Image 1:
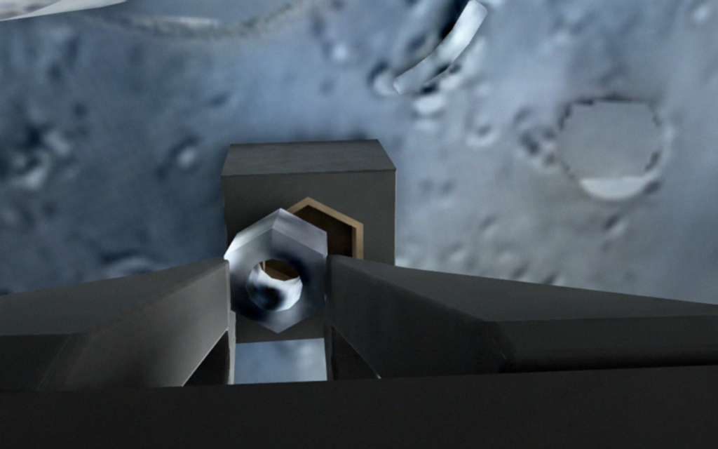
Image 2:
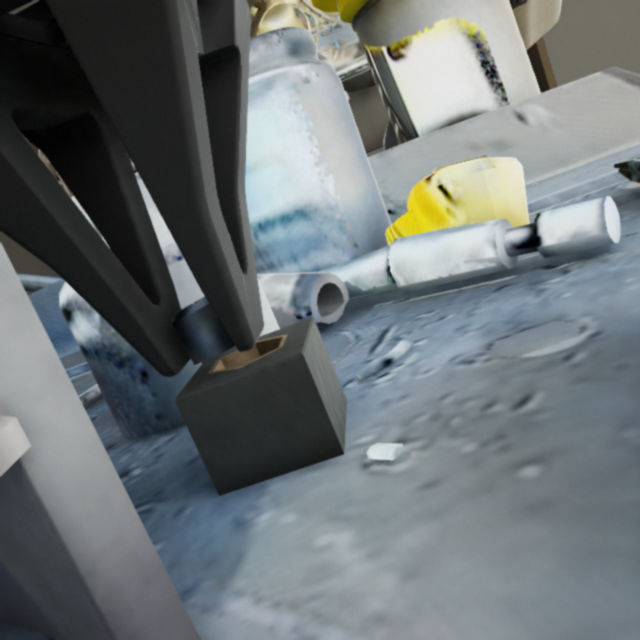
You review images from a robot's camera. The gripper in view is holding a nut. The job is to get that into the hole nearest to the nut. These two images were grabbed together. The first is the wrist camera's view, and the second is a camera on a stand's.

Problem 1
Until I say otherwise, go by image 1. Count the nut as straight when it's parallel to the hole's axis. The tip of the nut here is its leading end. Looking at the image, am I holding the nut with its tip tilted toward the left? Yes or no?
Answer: No

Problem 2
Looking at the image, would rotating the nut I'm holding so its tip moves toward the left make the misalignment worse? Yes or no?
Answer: No

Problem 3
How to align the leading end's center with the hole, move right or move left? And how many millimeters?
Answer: 4.5 mm right

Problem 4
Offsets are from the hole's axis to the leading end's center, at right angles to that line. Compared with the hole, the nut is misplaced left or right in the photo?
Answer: Left

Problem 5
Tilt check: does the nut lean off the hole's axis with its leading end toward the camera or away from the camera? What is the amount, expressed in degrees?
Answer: 3 degrees away

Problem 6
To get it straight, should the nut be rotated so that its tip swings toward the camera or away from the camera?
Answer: Toward the camera

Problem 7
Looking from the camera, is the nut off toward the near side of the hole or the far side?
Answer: Near side

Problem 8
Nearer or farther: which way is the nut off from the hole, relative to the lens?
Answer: Nearer

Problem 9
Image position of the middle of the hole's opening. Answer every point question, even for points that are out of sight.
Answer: (309, 255)

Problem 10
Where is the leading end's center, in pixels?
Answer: (283, 257)

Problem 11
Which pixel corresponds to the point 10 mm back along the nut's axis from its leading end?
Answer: (275, 279)

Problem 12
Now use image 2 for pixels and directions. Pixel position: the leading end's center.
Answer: (226, 346)

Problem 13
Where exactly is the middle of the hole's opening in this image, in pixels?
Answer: (248, 353)

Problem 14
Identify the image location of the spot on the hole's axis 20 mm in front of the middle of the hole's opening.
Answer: (213, 273)

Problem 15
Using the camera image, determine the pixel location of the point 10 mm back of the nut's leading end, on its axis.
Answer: (205, 308)

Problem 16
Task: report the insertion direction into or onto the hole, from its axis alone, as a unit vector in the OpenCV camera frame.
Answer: [0.36, 0.91, 0.20]

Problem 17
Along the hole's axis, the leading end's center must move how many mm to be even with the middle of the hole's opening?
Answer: 3.1 mm

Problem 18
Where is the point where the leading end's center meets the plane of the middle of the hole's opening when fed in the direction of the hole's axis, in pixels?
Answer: (231, 358)

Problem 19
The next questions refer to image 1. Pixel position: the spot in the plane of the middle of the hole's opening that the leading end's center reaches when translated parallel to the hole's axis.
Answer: (283, 250)

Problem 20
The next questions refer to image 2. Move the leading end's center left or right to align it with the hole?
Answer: Right
